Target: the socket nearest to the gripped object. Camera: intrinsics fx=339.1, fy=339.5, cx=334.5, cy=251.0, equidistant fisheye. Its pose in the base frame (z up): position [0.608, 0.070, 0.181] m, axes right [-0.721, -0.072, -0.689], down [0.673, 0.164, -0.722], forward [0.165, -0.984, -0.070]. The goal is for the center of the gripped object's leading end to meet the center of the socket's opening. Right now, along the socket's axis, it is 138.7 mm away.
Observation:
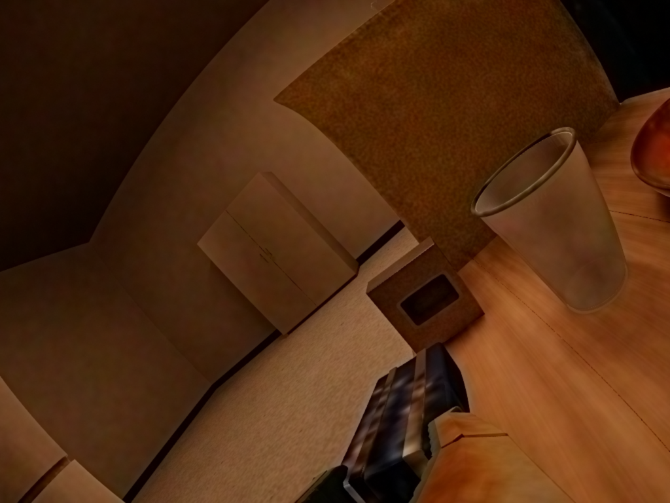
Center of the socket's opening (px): (429, 300)
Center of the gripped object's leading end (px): (418, 376)
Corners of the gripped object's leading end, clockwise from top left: (376, 377), (438, 338), (461, 373), (399, 410)
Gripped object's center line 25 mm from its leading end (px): (418, 388)
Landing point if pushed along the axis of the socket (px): (410, 303)

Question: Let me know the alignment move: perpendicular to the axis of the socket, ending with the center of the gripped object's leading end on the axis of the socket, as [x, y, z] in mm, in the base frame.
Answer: [-18.3, 2.2, -11.0]

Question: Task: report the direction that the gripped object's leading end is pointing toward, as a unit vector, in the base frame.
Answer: [-0.02, -0.97, -0.26]

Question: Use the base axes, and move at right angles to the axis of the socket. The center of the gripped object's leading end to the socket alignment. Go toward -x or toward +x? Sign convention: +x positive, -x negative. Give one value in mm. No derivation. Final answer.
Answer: -18.3

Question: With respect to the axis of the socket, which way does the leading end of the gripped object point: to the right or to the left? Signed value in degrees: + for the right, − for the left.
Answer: 2.2

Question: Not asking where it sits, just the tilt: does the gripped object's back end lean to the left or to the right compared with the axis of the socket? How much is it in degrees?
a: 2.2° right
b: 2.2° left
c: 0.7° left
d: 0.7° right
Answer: b

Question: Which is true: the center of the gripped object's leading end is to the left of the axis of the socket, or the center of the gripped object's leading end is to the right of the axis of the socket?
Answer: Left

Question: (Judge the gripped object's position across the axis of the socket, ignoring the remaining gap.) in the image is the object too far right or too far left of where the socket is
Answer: too far left

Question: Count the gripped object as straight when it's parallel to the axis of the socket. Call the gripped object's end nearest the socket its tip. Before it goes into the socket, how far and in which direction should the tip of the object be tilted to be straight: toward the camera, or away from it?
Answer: 16.1° toward the camera

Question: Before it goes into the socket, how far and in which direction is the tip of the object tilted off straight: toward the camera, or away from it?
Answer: 16.1° away from the camera
